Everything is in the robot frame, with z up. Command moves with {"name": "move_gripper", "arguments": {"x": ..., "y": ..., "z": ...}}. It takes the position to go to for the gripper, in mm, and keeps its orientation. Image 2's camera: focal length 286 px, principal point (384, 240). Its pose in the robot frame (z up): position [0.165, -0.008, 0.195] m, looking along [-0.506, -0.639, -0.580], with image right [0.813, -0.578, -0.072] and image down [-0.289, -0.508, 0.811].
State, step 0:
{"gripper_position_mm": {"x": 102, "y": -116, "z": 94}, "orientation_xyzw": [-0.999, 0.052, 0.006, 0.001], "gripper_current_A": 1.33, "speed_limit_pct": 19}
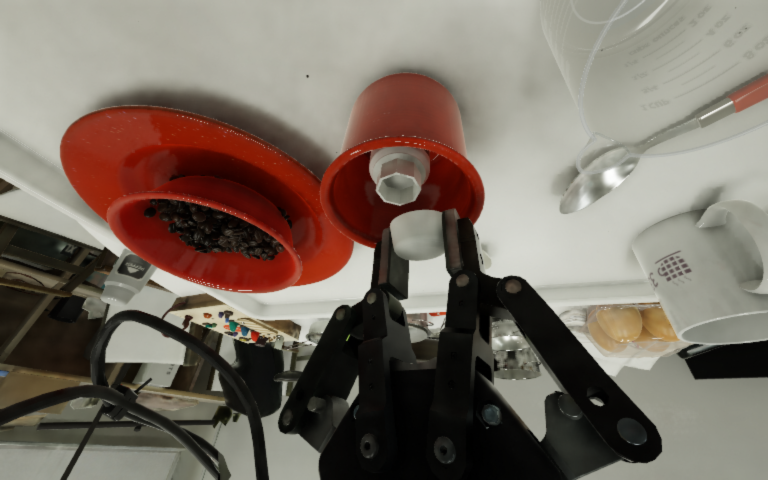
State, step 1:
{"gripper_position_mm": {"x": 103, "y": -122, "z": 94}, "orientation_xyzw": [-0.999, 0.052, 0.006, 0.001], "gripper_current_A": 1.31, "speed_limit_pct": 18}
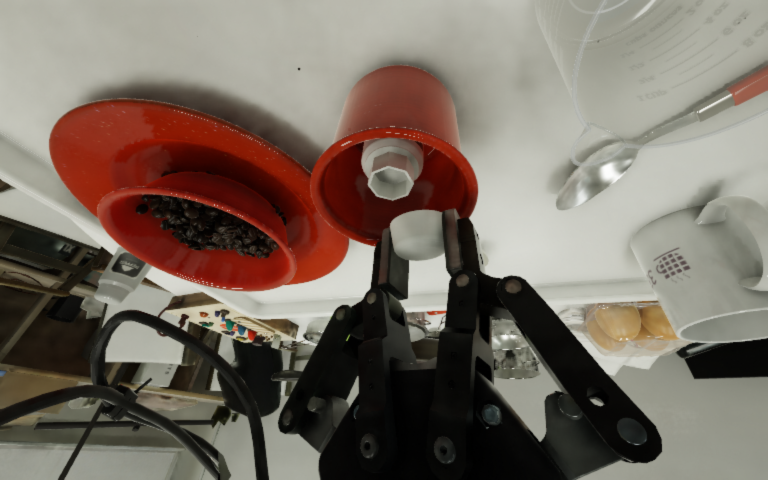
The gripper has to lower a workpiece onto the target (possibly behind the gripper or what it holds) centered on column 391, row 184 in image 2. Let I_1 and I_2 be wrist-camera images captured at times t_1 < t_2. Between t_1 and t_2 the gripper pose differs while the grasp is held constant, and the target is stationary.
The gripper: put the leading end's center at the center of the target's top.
{"name": "move_gripper", "arguments": {"x": 94, "y": -105, "z": 73}}
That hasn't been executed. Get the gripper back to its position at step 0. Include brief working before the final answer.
Now at {"x": 103, "y": -122, "z": 94}
Move by {"x": -1, "y": 6, "z": 0}
x: 103 - 1 = 102
y: -122 + 6 = -116
z: 94 + 0 = 94
Answer: {"name": "move_gripper", "arguments": {"x": 102, "y": -116, "z": 94}}
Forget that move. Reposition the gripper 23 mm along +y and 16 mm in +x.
{"name": "move_gripper", "arguments": {"x": 119, "y": -99, "z": 94}}
